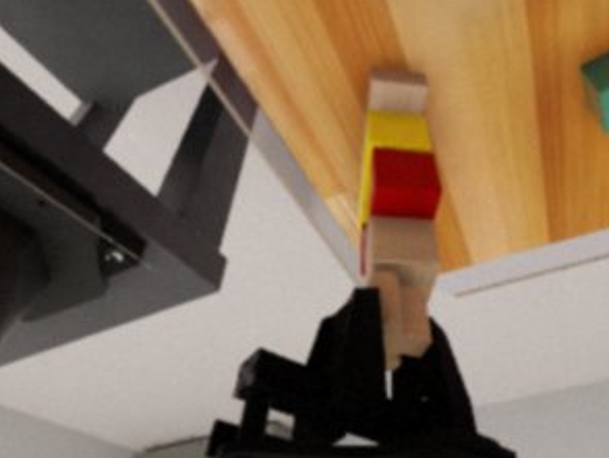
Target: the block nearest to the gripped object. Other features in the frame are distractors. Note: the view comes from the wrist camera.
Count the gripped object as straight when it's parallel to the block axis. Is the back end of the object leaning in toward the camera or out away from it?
toward
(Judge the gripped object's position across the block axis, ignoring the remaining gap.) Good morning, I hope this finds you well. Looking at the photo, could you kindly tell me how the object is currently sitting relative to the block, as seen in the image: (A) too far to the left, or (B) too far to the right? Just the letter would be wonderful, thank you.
A
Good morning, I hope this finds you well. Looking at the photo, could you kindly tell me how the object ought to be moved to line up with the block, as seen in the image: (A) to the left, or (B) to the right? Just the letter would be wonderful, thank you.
B
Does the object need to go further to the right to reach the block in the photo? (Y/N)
Y
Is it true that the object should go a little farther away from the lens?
Yes
